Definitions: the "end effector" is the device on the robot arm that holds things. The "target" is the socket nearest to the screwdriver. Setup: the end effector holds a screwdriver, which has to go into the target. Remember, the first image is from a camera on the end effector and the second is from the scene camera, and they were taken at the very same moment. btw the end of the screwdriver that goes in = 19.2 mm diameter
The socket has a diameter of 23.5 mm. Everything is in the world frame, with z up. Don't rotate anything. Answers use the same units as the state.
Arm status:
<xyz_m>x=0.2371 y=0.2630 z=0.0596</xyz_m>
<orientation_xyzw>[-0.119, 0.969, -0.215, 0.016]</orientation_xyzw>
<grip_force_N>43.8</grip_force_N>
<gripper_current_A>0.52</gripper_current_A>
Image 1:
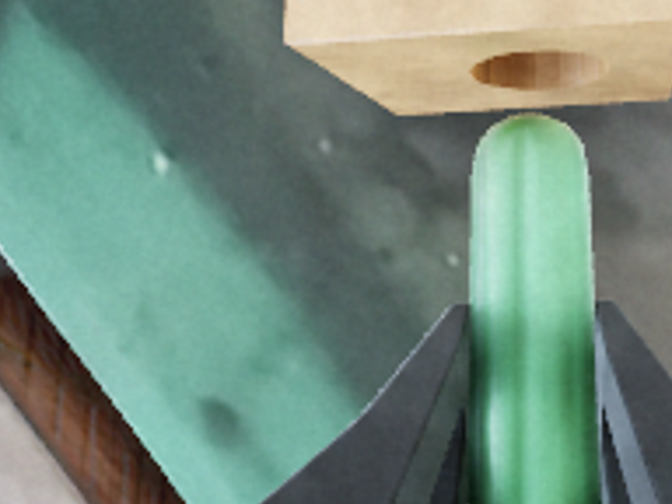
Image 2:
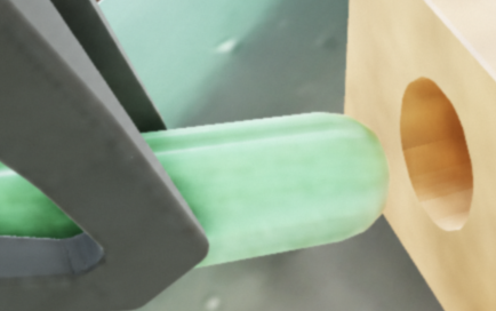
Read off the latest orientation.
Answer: [-0.119, 0.969, -0.215, 0.016]

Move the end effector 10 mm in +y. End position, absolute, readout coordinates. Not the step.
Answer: x=0.2371 y=0.2730 z=0.0596
